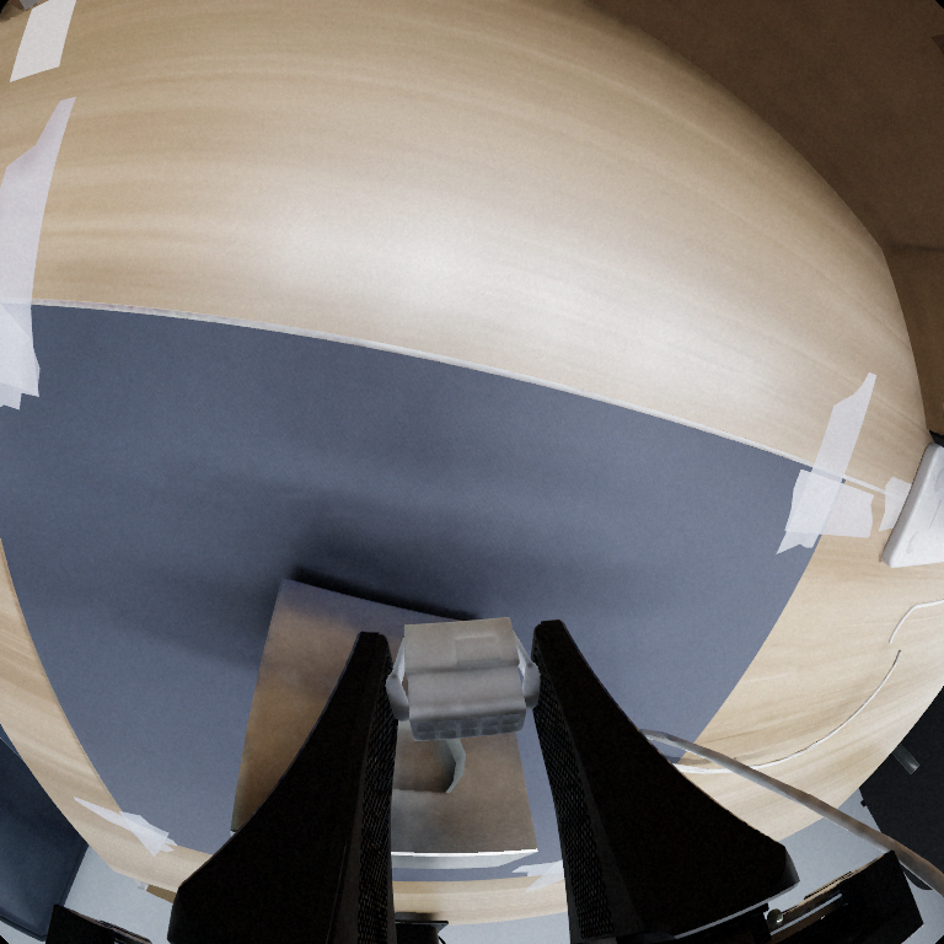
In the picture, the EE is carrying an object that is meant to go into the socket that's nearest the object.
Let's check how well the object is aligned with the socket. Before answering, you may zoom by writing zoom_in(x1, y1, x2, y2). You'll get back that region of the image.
zoom_in(290, 570, 610, 890)
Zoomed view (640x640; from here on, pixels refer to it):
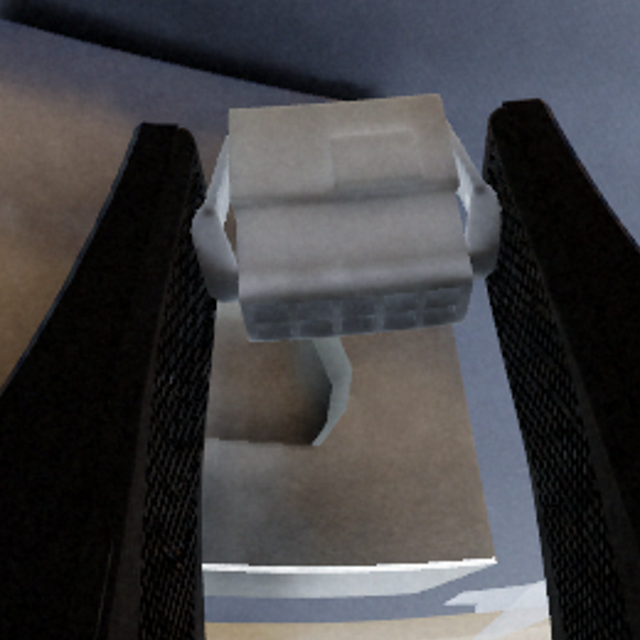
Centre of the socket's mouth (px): (224, 343)
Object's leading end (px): (346, 245)
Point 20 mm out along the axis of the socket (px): (273, 283)
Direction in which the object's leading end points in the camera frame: [0.00, 0.85, 0.52]
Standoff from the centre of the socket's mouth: 34 mm
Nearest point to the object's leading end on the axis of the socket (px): (317, 228)
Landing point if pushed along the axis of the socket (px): (248, 358)
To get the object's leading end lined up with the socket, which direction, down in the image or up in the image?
Up
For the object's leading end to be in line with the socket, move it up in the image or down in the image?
Up
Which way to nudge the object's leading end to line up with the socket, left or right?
Left
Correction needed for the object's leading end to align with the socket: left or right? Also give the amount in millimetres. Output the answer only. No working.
Left, 4 mm
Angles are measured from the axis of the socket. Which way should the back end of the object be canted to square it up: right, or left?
It should be canted right.
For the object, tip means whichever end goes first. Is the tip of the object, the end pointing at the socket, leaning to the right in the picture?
Yes
